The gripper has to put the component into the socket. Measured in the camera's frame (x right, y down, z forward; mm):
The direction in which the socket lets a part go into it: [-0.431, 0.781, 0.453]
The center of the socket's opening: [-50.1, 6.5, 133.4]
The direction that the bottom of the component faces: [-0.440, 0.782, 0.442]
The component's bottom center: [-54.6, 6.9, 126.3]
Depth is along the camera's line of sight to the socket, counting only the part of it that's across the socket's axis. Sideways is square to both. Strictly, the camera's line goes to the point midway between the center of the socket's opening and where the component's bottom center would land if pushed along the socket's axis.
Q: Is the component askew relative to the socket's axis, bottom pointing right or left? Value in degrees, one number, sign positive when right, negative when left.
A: -0.6

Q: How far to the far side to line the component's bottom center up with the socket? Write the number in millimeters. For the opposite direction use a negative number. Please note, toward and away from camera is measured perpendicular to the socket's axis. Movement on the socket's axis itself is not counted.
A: 5.5

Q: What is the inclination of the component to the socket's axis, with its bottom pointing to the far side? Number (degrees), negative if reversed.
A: -0.5

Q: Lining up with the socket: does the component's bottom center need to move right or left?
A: right
